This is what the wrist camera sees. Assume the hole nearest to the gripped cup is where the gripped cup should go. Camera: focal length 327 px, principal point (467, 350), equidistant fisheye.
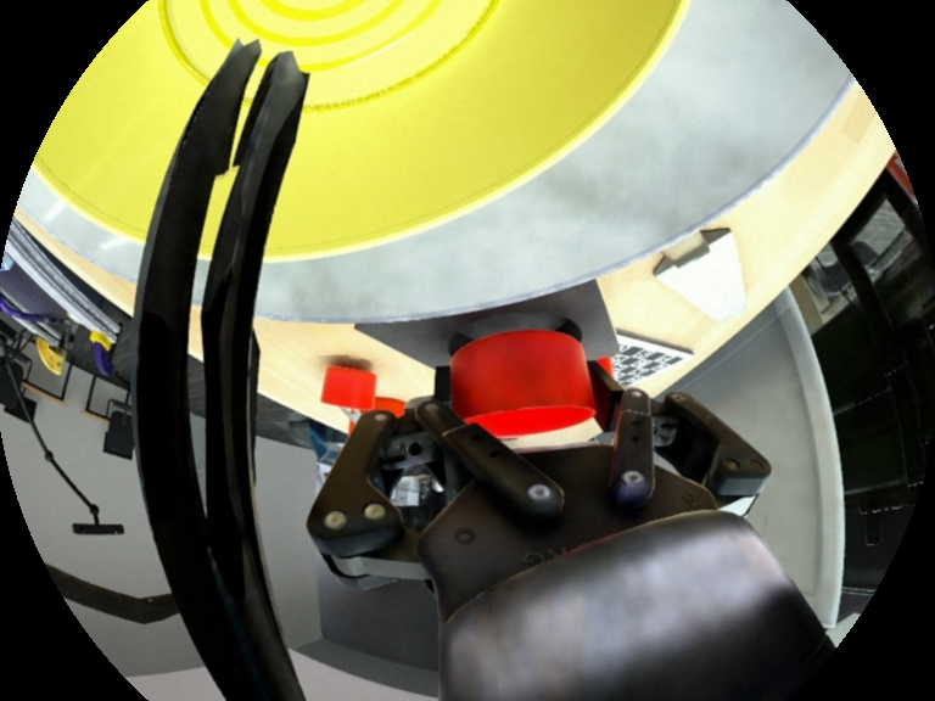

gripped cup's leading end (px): (516, 358)
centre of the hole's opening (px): (515, 346)
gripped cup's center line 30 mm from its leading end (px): (522, 414)
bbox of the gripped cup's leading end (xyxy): [450, 327, 581, 379]
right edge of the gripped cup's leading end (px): (580, 350)
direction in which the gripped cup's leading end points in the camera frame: [-0.05, -0.91, 0.41]
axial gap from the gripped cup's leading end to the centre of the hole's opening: 11 mm
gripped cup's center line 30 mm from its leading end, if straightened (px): (521, 413)
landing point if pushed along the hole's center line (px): (514, 339)

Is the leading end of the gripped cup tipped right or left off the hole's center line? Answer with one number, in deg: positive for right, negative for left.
-1

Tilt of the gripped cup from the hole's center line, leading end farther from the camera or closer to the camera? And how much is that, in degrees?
closer, 1°

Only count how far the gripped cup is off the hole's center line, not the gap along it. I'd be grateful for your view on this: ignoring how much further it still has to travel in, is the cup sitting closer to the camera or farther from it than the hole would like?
closer

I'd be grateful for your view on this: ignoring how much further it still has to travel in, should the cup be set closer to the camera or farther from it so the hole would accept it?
farther
